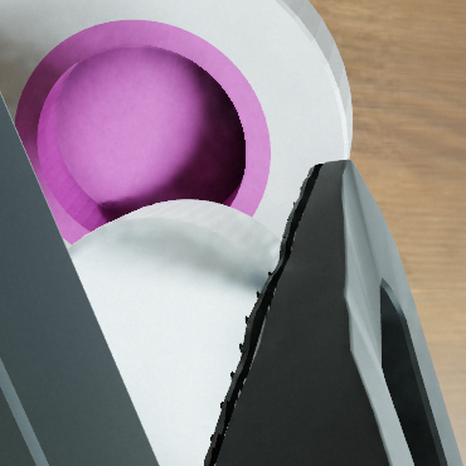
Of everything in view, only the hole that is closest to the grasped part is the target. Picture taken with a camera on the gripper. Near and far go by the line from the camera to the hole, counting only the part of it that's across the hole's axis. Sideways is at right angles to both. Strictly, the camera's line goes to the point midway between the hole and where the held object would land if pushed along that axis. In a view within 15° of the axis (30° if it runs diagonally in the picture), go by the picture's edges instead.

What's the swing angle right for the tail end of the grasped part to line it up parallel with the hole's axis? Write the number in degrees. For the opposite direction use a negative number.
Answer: +10
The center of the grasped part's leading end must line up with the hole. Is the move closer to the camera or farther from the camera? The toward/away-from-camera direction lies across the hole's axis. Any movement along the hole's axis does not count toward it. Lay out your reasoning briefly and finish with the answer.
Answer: Leading end at (191, 325), hole at (140, 149)
Gap along the axis ≈ 35.1 mm
Pushed straight in, it lands at (232, 219)
Its miss has a component of 17.6 px farther from the camera
Scale that way ≈ 6.36 px/mm
Offset = 17.6 / 6.36 = 2.8 mm
=> Closer
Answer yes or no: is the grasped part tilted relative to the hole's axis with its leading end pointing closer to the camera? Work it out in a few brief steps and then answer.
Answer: If it were straight, the grasped part would be seen about 28° from end-on
It's seen about 19° from end-on
Its tail end leans 28 - 19 = 9° closer to the camera, so its leading end points farther from the camera
=> No
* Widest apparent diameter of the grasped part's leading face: 256 px
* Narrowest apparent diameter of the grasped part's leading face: 241 px
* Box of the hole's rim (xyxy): [37, 45, 245, 247]
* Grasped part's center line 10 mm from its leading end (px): (169, 344)
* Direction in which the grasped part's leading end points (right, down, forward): [0.22, -0.10, 0.97]
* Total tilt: 14°
